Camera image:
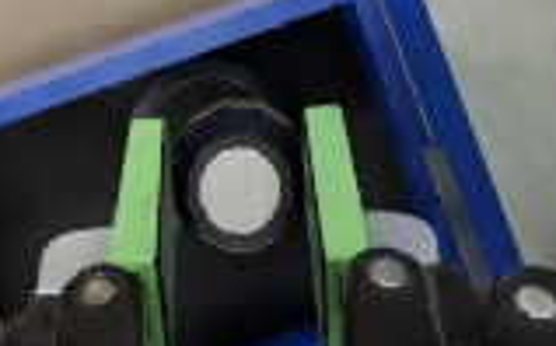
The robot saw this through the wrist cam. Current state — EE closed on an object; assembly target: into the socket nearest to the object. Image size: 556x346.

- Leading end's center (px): [239, 164]
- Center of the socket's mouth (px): [210, 147]
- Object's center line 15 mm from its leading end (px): [239, 179]
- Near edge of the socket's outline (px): [216, 75]
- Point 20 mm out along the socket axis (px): [206, 175]
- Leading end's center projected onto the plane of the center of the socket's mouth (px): [239, 157]
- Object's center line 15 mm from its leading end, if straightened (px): [239, 187]
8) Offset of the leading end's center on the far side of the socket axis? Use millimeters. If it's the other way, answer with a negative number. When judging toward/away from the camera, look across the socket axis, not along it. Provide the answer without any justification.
1.6
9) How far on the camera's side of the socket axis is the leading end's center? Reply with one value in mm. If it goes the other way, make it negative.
-1.6
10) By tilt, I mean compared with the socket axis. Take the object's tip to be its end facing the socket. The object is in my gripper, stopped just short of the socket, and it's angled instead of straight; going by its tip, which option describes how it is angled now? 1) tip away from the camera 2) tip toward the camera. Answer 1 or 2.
1
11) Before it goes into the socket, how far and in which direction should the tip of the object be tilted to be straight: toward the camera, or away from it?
5.8° toward the camera
